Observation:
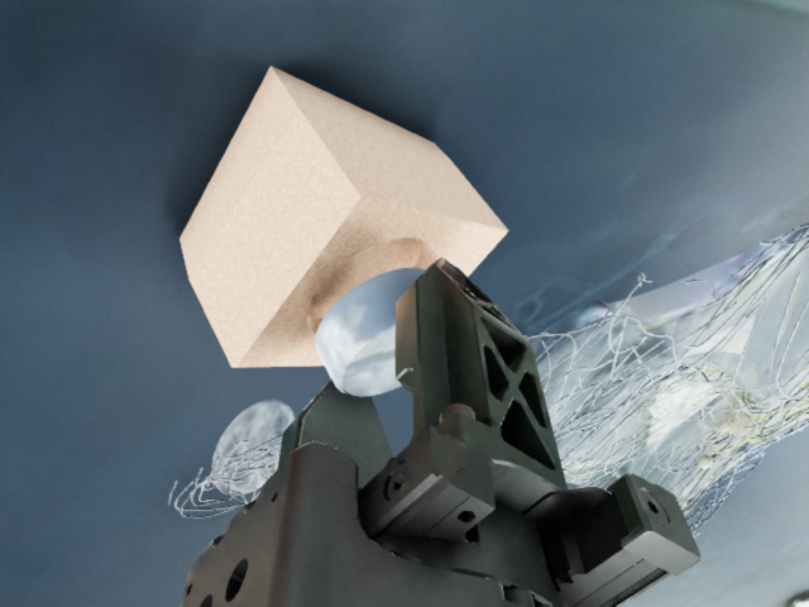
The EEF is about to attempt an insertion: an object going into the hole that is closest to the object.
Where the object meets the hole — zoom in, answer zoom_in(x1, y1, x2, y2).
zoom_in(230, 160, 490, 420)
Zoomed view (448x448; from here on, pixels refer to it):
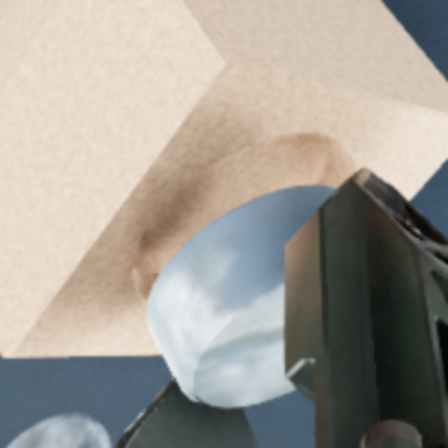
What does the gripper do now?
Shift the object 3 mm right and 6 mm away from the camera. Then guide it straight in.
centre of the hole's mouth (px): [247, 226]
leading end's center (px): [255, 267]
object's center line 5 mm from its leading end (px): [270, 292]
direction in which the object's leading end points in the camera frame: [-0.48, -0.74, 0.48]
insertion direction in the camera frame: [-0.49, -0.73, 0.47]
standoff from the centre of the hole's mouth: 10 mm
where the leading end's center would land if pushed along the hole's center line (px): [223, 217]
